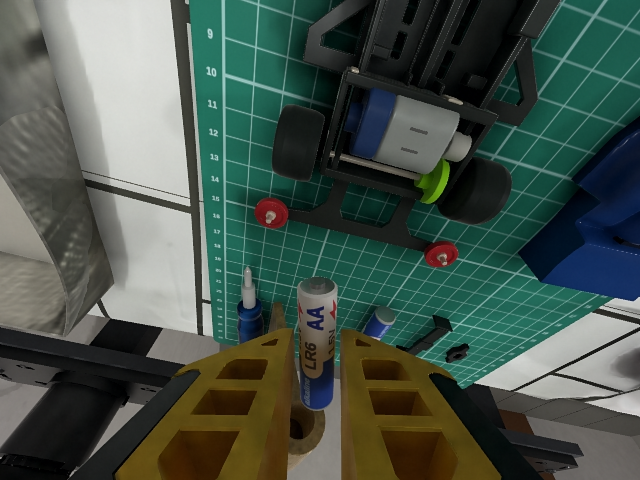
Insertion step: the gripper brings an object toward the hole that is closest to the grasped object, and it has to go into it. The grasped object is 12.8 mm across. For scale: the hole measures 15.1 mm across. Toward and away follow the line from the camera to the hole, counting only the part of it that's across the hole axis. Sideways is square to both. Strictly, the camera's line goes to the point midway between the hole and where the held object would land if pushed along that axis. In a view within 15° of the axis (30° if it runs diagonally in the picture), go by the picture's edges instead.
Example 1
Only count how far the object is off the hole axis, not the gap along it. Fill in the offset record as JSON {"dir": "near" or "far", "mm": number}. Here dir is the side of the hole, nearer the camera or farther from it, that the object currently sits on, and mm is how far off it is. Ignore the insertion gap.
{"dir": "far", "mm": 1.0}
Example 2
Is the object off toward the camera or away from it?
away
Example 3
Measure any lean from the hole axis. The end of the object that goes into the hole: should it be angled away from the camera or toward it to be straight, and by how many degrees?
Away from the camera, 11°
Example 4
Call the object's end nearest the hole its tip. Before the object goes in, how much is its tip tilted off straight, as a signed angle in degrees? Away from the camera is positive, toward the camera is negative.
-11°
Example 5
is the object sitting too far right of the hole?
yes
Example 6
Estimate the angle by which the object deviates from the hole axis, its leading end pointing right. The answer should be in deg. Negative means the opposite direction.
21
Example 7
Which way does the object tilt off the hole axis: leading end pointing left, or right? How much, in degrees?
right, 21°
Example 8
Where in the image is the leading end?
[316, 396]
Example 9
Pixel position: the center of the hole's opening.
[298, 418]
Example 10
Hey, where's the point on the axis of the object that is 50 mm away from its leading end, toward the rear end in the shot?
[317, 283]
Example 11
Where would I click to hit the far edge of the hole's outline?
[308, 403]
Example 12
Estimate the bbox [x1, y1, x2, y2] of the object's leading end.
[300, 381, 333, 412]
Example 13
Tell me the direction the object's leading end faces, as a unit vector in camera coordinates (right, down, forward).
[-0.01, 0.93, 0.36]
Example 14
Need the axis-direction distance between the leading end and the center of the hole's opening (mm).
30.6 mm
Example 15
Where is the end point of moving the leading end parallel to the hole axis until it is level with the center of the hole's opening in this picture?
[302, 418]
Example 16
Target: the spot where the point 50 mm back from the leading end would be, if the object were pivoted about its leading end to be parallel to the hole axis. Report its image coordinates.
[358, 330]
